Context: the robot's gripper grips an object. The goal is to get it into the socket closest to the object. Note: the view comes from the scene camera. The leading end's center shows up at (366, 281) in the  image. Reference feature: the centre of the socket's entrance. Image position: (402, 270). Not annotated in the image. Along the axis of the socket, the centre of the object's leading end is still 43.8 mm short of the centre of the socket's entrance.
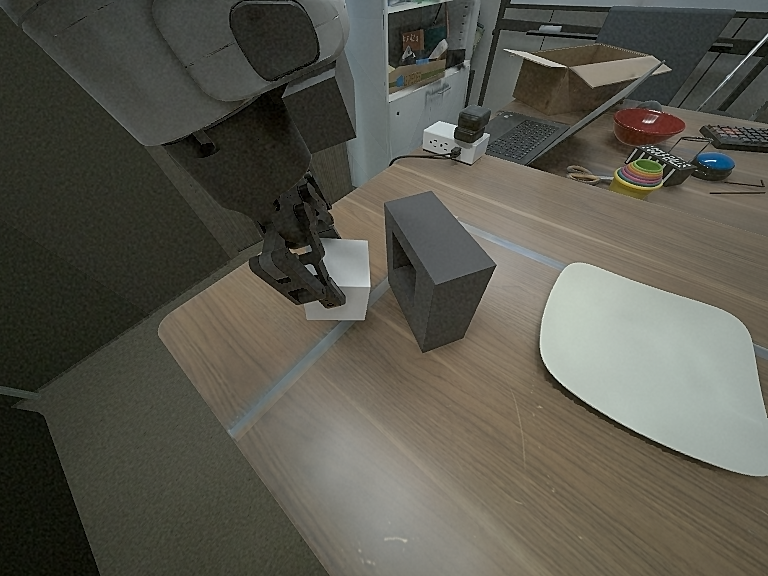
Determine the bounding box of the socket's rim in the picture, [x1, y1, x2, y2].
[392, 230, 416, 308]

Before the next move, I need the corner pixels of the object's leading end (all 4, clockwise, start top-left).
(367, 240), (370, 286), (364, 320), (362, 277)

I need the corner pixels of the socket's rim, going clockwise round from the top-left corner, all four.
(392, 230), (416, 271), (413, 308), (393, 269)

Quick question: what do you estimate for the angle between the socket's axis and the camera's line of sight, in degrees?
75°

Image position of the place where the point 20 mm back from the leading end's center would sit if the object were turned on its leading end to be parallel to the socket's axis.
(349, 286)

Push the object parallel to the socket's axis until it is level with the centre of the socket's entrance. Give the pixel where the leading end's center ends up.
(401, 270)

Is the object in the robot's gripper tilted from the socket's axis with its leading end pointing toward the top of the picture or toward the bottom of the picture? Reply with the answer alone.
Down

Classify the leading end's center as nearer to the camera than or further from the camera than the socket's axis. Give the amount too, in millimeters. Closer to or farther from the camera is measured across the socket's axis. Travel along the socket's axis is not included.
Can't tell exactly from this view: somewhere between 0.0 mm and 19.0 mm further. A closer look or another angle would help.
